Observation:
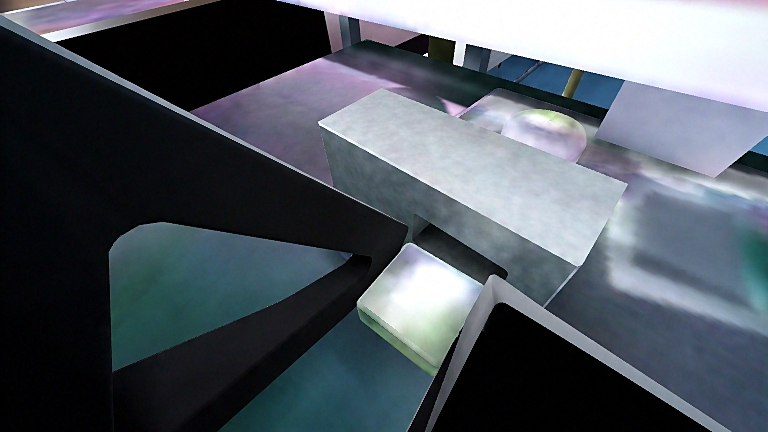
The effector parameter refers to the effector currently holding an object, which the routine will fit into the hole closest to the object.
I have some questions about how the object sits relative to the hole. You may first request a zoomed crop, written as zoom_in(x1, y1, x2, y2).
zoom_in(340, 200, 540, 400)
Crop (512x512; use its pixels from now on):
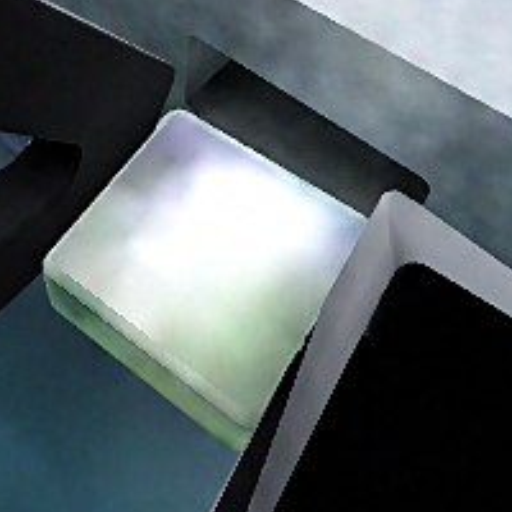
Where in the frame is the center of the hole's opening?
(290, 137)
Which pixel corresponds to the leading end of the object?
(267, 179)
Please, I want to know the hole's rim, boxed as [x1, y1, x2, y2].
[184, 31, 434, 249]
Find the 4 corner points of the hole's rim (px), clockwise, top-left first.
(188, 31), (434, 184), (398, 249), (184, 102)
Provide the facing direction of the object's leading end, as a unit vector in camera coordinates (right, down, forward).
[0.62, -0.60, 0.51]
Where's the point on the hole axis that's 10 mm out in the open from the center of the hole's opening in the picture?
(233, 201)
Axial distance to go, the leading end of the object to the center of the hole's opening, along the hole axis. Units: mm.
3.5 mm
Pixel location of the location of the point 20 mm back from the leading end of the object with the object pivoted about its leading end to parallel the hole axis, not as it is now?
(144, 317)
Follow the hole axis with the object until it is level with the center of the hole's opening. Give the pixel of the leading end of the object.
(285, 159)
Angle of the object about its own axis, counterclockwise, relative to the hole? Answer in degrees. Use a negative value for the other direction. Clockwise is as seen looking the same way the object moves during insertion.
-1
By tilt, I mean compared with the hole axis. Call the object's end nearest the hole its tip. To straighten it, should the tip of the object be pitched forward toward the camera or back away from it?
The tip should be pitched forward toward the camera.
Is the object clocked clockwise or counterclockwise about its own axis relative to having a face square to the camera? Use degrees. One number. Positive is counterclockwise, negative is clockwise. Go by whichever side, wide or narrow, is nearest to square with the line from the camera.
11
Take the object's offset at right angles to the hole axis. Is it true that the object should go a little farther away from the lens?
No
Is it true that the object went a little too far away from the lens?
Yes
